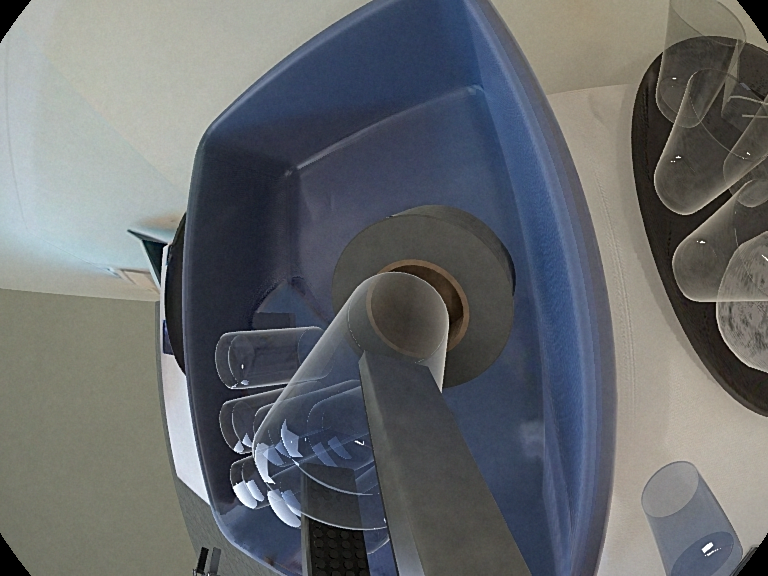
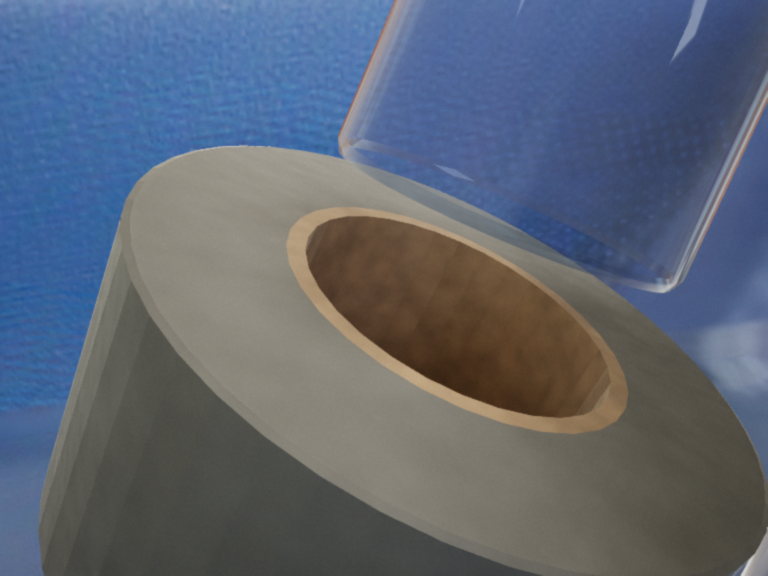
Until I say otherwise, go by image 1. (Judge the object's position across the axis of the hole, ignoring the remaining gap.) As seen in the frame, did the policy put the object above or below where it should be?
Above
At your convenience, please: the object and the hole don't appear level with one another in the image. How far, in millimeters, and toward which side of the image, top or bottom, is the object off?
Toward the top, 2 mm
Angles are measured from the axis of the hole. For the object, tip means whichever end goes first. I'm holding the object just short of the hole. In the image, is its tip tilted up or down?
Down
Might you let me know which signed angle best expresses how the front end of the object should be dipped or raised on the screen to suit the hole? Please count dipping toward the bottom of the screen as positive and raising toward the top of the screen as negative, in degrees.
-3.1°
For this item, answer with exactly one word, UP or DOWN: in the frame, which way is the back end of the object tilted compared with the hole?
UP
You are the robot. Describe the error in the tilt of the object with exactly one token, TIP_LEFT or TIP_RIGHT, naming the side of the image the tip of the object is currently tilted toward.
TIP_LEFT
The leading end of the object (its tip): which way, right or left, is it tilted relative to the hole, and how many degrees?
Left, 10.2°
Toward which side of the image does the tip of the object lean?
Left
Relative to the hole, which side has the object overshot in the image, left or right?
Left
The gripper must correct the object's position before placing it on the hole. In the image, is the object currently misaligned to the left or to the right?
To the left
